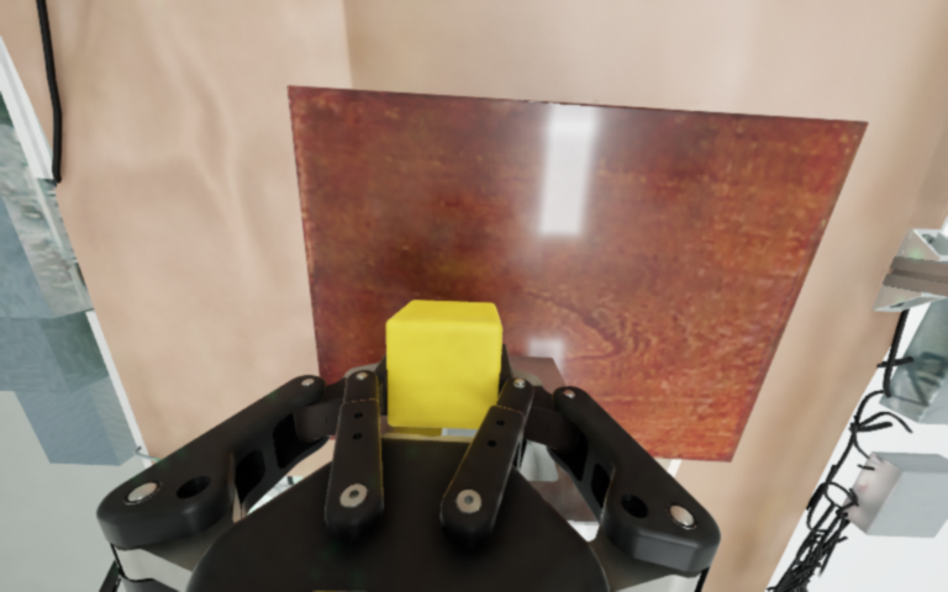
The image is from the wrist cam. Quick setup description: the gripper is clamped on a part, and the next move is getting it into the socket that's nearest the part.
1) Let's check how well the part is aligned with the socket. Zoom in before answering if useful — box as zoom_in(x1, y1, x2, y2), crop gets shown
zoom_in(250, 170, 610, 530)
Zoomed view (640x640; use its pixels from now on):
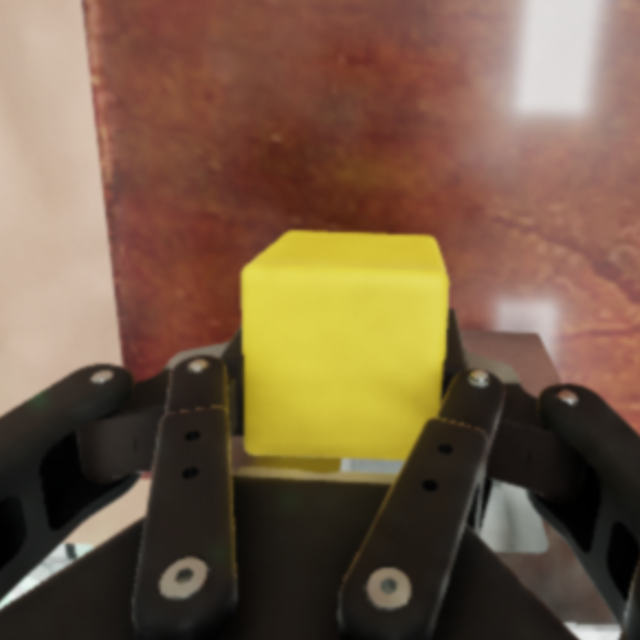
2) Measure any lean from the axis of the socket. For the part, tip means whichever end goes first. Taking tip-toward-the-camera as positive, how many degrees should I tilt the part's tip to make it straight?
-8 degrees
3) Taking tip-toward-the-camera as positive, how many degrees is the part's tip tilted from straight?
8 degrees
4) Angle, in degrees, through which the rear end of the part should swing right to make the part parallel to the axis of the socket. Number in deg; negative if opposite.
0
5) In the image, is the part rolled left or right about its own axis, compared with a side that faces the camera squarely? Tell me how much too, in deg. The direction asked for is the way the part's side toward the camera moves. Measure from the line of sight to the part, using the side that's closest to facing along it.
left, 5°
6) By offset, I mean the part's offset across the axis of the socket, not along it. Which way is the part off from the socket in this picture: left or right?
left
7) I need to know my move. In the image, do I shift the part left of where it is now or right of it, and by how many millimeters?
Right of it, 24.8 mm
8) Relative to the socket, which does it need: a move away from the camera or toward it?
toward
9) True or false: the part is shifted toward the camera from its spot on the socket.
False
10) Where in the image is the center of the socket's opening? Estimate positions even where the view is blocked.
x=434, y=466
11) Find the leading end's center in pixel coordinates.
x=350, y=411
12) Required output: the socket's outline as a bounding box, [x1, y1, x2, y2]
[328, 404, 551, 553]
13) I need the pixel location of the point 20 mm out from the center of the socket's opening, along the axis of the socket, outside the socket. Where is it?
x=438, y=405
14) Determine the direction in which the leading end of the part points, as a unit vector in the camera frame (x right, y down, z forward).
[-0.04, 0.99, 0.16]
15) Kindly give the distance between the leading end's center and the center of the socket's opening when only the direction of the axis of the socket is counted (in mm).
5.9 mm
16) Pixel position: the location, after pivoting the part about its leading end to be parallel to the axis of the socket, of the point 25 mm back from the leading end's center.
x=351, y=337
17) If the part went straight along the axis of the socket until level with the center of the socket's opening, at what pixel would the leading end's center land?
x=350, y=427
